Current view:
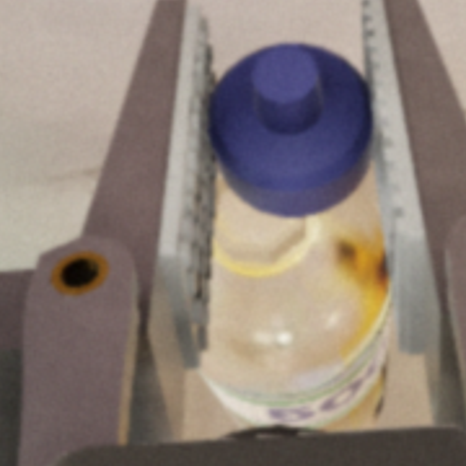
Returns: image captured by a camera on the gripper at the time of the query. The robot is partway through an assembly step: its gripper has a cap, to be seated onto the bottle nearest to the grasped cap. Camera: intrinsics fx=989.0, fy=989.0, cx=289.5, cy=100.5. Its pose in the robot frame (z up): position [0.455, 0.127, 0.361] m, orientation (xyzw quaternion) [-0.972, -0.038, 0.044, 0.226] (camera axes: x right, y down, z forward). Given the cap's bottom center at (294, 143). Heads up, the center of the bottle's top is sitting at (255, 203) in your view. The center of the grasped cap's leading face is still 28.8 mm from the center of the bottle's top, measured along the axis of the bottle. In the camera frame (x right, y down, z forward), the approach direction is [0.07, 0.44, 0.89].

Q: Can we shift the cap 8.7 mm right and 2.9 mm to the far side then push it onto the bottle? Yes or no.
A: No. That move goes the wrong way. Shift the cap 8.7 mm left and 2.9 mm to the far side. Then push it straight on.

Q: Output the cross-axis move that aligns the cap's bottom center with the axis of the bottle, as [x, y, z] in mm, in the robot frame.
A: [-9.2, 0.2, 0.0]

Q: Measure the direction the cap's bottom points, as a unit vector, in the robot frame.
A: [0.00, -0.03, -1.00]

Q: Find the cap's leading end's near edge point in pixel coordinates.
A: (311, 215)

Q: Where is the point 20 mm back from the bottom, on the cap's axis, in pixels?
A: (285, 81)

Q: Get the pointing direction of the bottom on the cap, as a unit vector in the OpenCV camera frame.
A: [0.06, 0.47, 0.88]

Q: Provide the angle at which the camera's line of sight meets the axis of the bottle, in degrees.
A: 21.3 degrees

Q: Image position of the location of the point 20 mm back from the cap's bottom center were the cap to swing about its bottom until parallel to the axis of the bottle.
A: (284, 84)

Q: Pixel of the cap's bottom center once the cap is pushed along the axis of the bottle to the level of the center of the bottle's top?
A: (304, 207)
